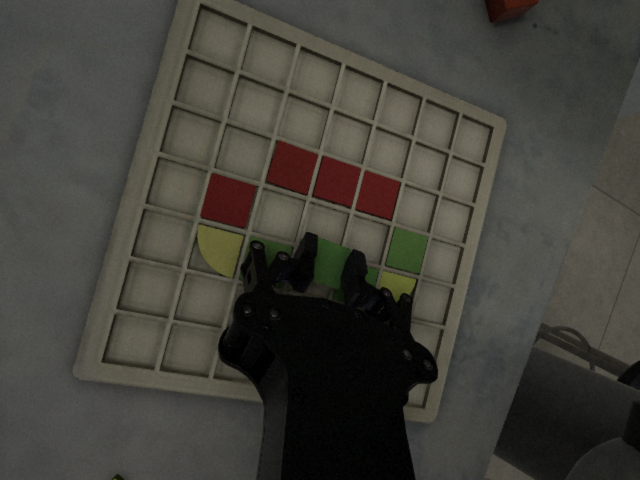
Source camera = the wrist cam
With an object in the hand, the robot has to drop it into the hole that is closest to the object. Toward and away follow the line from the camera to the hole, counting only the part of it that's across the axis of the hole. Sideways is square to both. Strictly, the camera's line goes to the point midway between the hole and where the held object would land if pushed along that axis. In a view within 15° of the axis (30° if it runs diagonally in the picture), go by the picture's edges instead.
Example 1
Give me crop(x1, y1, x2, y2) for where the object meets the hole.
crop(220, 200, 370, 350)
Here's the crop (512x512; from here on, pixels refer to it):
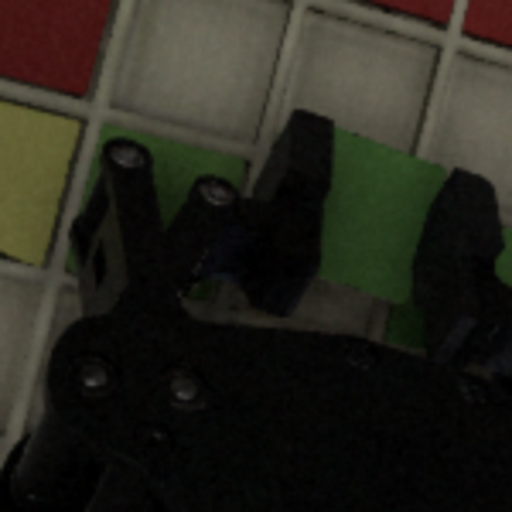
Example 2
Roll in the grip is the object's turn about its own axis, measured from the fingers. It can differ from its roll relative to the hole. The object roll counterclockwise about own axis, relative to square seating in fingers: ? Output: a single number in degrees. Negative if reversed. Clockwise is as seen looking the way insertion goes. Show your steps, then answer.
Across its leading end, its midline runs from (334, 282) to (377, 146)
Square in the fingers, that would run from (334, 282) to (377, 146)
So it's rolled about 0°
So: 0
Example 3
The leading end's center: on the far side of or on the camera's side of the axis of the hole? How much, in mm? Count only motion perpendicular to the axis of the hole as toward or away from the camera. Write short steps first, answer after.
Leading end at (356, 213), hole at (318, 254)
Gap along the axis ≈ 3.5 mm
Pushed straight in, it lands at (351, 211)
Its miss has a component of 9.9 px away from the camera
Scale that way ≈ 5.31 px/mm
Offset = 9.9 / 5.31 = 1.9 mm
So: Far side, 1.9 mm
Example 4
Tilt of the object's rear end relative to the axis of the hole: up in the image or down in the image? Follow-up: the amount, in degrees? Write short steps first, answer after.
Leading end at (356, 213)
10 mm back along its center line: (373, 212)
If it were straight, that would be at (371, 219)
The difference has a component of 7.5 px up in the image
At about 5.89 px/mm, that's 7.5 / 5.89 = 1.3 mm
Its rear end leans asin(1.3 / 10) = 7° that way, so its leading end points down in the image
So: Up, 7°
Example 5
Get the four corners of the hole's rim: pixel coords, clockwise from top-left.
(266, 164), (404, 200), (368, 341), (228, 310)
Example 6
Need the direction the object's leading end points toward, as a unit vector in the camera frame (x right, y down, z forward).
[-0.28, 0.09, 0.96]
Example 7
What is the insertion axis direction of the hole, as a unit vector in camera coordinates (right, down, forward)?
[-0.24, -0.03, 0.97]
